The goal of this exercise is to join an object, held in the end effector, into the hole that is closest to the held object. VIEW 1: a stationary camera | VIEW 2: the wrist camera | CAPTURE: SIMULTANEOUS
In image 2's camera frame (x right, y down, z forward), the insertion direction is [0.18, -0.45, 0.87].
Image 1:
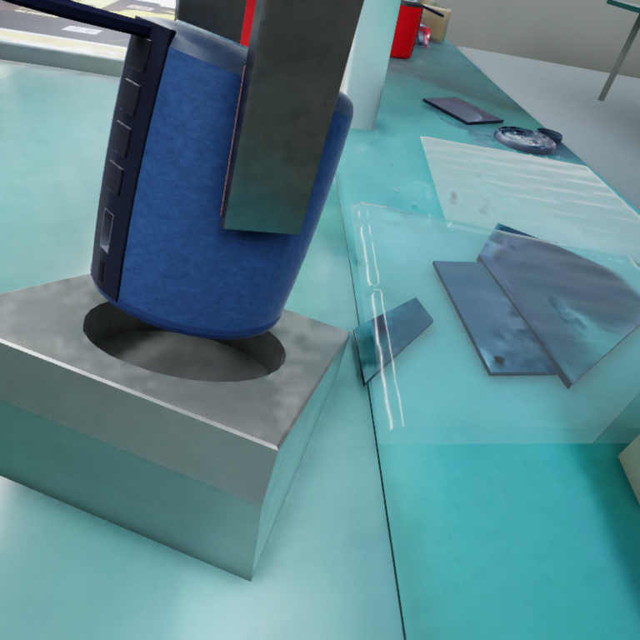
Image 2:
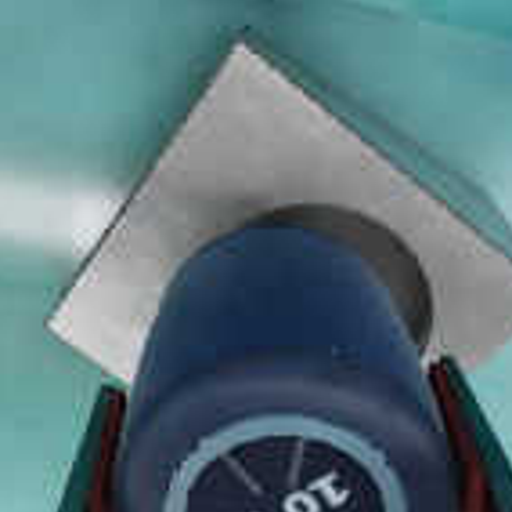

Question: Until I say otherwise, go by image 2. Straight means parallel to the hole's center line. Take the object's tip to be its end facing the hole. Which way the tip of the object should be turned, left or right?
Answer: It should be turned to the right.
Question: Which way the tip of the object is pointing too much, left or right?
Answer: It points too much to the left.
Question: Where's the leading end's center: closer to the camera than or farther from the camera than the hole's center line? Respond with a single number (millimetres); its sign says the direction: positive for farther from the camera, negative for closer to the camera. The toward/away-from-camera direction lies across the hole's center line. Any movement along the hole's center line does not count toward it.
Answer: 2.5
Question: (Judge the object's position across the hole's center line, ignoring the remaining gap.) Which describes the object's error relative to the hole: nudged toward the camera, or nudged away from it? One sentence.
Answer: It's nudged away from the camera.
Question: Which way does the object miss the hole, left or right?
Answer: left
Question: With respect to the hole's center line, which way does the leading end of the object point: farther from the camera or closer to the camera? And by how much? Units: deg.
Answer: 2° farther
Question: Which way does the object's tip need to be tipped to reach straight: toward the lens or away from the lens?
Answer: Toward the lens, by 2°.
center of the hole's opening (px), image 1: (190, 333)
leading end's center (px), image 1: (191, 290)
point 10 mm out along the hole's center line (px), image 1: (195, 309)
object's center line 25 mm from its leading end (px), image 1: (206, 232)
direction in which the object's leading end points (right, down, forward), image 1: [-0.34, 0.85, 0.40]
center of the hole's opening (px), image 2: (312, 318)
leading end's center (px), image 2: (273, 336)
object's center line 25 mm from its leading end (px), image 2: (275, 375)
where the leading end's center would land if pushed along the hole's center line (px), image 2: (278, 318)
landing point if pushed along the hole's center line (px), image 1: (184, 321)
